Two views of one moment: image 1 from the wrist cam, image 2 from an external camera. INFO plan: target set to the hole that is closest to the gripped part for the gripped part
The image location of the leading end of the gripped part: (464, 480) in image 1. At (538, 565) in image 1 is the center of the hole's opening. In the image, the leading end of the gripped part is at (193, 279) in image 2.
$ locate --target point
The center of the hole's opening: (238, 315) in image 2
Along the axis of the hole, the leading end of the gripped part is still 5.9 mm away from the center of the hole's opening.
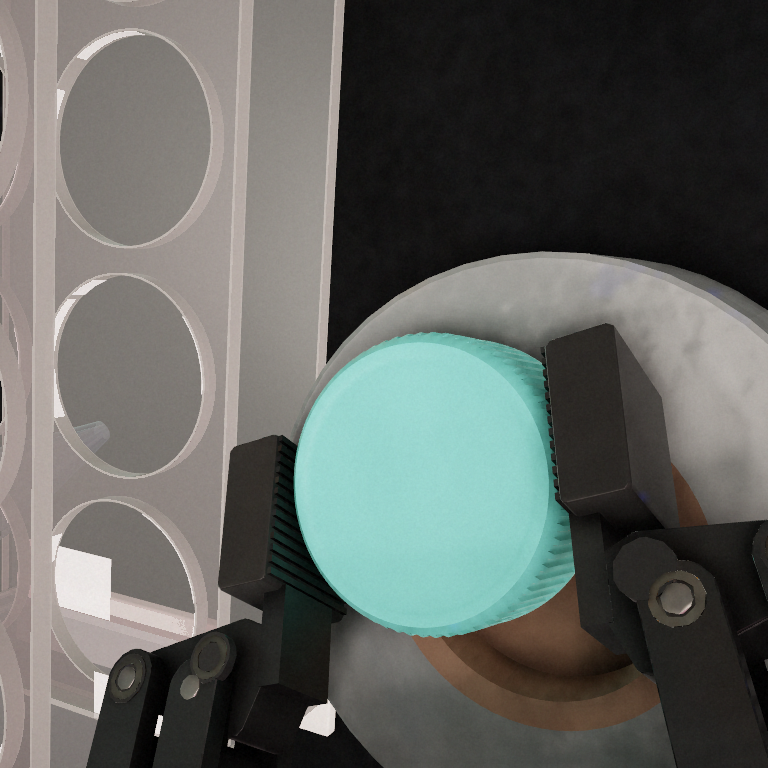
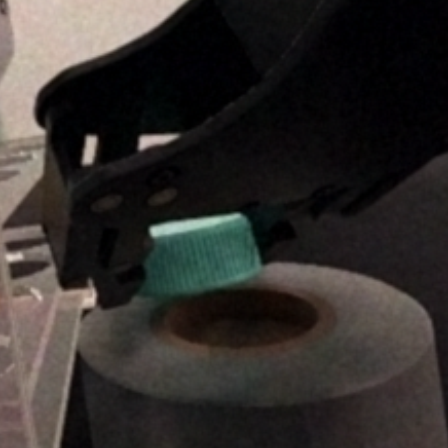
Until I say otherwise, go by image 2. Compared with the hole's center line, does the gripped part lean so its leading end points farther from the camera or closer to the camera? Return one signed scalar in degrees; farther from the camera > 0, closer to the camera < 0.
-9

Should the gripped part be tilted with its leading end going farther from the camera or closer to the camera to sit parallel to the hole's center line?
farther

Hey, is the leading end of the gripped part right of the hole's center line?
no

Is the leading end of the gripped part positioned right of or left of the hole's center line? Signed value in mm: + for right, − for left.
-9.5

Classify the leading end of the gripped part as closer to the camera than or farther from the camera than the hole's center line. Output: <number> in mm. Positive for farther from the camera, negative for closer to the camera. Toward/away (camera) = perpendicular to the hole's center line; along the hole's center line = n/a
9.8

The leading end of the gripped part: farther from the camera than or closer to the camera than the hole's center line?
farther

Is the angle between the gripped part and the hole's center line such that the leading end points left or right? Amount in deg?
5° right

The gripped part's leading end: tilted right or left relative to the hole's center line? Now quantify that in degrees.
5° right
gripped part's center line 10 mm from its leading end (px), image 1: (428, 482)
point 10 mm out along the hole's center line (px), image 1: (514, 589)
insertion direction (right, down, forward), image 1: [0.43, -0.10, 0.90]
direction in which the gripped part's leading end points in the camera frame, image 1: [0.48, 0.07, 0.87]
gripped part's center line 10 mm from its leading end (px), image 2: (184, 240)
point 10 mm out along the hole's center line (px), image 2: (232, 273)
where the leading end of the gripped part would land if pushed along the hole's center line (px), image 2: (196, 302)
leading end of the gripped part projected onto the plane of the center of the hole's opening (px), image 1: (480, 471)
